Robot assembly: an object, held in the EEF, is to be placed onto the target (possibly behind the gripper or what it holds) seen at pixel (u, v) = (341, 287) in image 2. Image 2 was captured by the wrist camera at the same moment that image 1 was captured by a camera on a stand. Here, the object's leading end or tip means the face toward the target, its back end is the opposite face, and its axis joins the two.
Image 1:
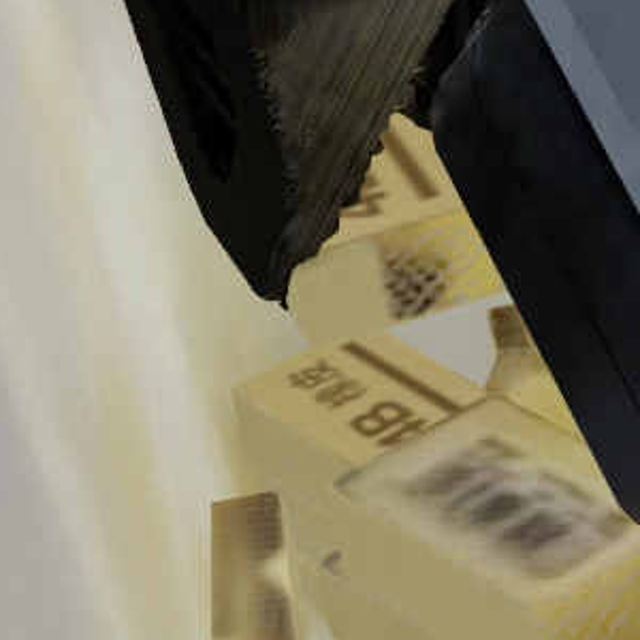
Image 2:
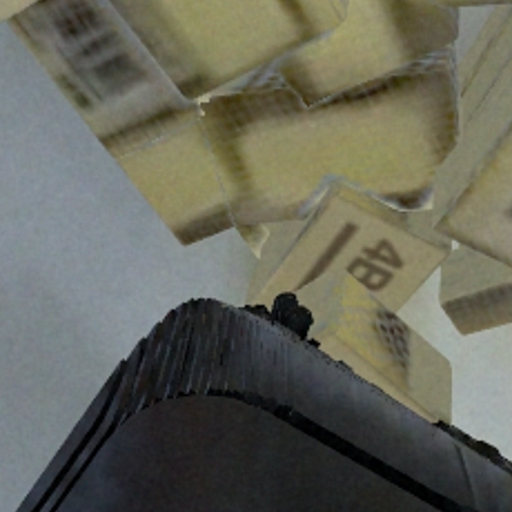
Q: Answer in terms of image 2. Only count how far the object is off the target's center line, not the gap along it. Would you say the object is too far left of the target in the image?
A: Yes
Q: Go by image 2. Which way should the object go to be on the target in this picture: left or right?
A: right
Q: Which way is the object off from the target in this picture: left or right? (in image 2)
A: left
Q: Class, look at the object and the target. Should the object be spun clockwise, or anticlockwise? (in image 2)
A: anticlockwise
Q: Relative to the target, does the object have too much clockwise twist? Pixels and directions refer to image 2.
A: Yes.
